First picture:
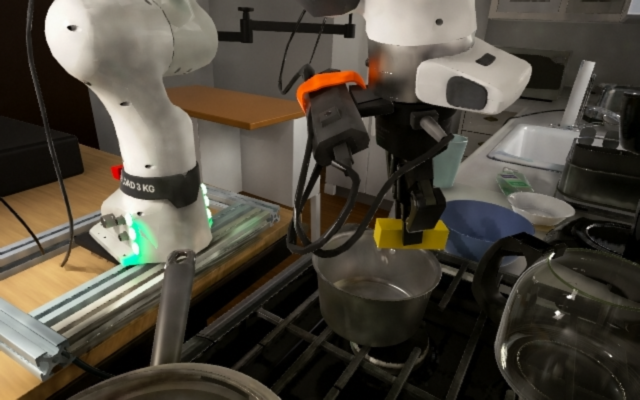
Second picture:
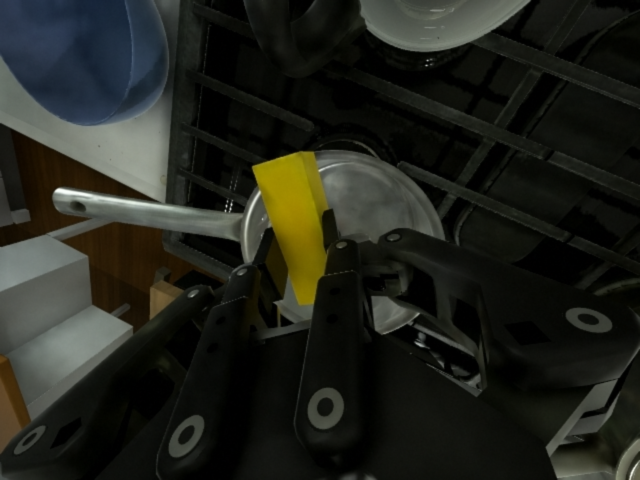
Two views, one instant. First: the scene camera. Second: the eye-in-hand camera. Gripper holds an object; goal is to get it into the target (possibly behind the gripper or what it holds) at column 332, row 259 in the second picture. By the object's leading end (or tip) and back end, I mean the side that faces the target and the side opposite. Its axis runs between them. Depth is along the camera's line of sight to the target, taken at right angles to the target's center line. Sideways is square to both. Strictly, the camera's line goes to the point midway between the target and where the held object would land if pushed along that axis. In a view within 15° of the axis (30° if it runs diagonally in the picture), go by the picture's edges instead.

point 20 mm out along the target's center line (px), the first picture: [377, 245]
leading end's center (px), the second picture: [311, 223]
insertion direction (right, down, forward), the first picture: [-0.04, 0.91, 0.41]

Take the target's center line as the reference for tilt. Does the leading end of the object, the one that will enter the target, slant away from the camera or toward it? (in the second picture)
away

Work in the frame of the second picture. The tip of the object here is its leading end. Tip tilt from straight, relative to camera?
3° away from the camera.
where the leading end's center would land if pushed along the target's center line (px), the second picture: [321, 212]
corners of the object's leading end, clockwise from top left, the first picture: [373, 236], [436, 238], [444, 249], [377, 248]
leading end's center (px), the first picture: [408, 243]
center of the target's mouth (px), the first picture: [375, 260]
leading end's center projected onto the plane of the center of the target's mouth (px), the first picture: [405, 260]

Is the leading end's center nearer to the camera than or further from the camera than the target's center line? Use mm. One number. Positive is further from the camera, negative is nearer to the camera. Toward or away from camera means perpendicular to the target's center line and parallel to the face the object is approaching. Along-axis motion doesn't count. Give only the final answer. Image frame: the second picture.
-28

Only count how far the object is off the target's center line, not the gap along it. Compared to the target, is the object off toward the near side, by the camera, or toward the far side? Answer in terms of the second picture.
Toward the near side, 28 mm.
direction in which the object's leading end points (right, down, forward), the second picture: [0.21, -0.34, 0.92]
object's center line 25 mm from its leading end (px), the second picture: [300, 237]
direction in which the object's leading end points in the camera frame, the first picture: [-0.08, 0.89, 0.44]
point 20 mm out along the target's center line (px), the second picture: [326, 272]
